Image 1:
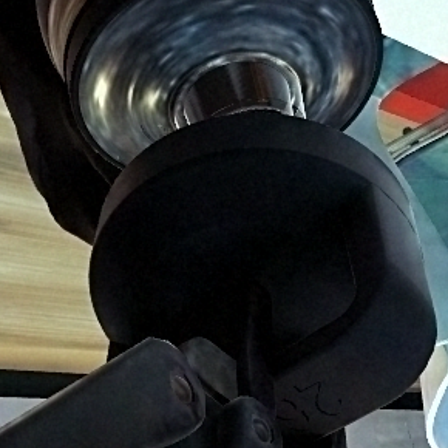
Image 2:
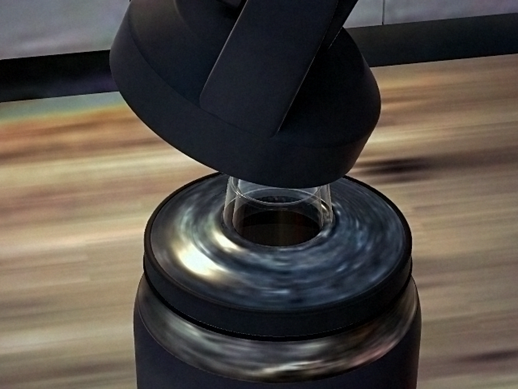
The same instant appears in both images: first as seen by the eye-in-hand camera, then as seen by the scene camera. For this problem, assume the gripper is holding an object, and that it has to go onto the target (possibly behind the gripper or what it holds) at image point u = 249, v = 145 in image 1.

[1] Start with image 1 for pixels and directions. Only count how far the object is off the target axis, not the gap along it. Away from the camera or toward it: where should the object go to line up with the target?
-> Toward it
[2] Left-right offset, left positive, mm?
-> 5 mm
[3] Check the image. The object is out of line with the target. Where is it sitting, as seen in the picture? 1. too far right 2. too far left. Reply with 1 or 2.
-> 2
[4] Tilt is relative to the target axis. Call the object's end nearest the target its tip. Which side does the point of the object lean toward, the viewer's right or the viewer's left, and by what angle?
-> The viewer's right, 9°
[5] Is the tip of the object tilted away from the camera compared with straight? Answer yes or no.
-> yes
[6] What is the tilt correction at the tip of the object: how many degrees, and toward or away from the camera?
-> 22° toward the camera
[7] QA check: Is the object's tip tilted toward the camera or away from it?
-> The tip is tilted 22° away from the camera.
